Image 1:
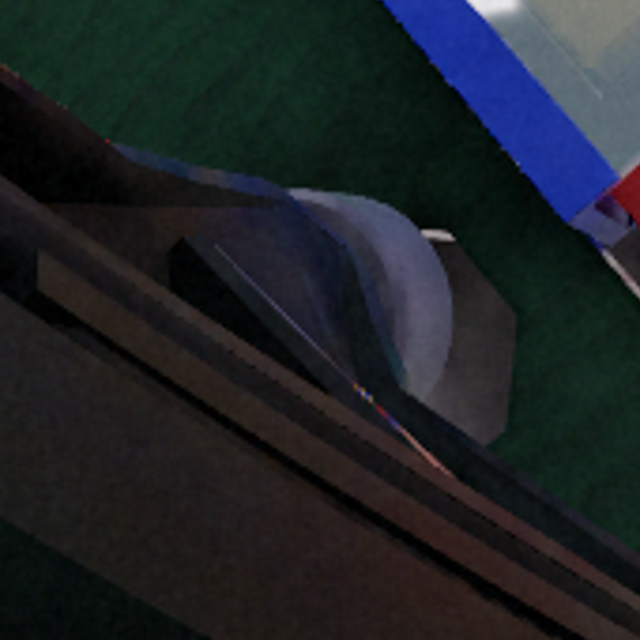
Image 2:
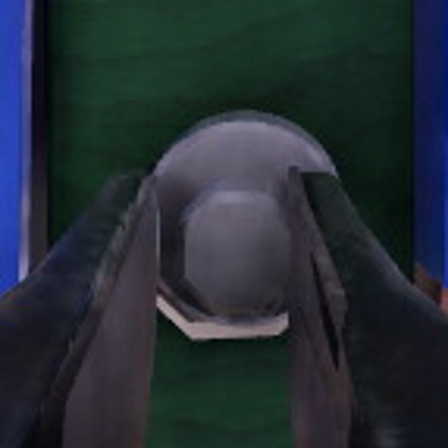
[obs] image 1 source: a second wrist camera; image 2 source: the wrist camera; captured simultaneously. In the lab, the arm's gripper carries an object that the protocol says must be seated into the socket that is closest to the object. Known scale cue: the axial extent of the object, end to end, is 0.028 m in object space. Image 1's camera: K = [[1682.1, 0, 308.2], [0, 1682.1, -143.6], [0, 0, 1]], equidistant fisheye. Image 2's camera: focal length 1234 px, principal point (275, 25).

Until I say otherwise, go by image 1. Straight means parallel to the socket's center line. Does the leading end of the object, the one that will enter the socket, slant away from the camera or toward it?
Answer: toward
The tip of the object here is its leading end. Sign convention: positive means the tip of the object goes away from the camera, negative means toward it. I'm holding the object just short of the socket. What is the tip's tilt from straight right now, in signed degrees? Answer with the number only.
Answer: -6
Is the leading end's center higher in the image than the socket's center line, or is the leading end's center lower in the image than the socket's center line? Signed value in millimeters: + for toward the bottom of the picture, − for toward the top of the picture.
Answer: -3.9
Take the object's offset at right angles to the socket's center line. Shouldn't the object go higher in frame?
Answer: No
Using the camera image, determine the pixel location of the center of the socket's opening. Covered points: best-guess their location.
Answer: (377, 361)
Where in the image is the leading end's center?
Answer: (342, 317)
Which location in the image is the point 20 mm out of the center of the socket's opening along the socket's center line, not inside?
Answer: (307, 350)
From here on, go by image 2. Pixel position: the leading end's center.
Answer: (245, 206)
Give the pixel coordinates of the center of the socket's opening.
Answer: (235, 235)
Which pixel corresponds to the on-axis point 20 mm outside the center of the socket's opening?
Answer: (253, 272)
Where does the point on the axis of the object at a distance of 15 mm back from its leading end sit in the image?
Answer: (242, 230)
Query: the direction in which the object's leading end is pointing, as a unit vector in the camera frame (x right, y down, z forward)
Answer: [0.00, -0.05, 1.00]
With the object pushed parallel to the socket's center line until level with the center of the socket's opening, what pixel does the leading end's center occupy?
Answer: (242, 199)
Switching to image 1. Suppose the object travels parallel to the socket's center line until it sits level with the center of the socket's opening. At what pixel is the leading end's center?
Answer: (356, 320)
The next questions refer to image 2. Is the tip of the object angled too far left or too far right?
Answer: Too far right
